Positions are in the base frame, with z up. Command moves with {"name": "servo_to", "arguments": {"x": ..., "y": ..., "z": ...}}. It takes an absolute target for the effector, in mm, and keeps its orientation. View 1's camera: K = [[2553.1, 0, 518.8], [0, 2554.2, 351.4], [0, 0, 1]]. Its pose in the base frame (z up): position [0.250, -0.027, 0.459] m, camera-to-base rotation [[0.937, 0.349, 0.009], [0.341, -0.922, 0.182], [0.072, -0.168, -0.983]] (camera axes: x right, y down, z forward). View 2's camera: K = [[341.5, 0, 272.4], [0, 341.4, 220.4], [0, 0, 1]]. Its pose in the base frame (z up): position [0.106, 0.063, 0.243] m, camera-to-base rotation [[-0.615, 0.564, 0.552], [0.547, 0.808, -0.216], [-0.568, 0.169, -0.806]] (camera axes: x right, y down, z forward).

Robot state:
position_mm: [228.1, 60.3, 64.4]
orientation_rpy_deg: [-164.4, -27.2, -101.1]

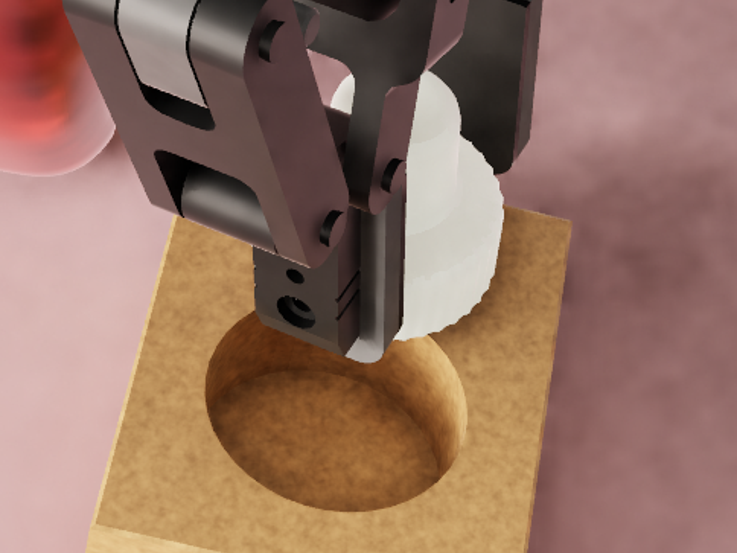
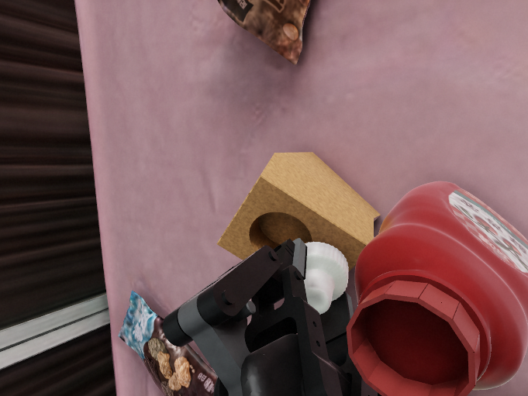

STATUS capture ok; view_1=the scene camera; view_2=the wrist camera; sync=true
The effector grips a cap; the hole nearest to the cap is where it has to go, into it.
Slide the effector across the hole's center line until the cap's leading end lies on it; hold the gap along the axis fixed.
{"name": "servo_to", "arguments": {"x": 231.9, "y": 34.5, "z": 78.3}}
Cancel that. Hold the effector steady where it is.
{"name": "servo_to", "arguments": {"x": 228.1, "y": 60.3, "z": 64.4}}
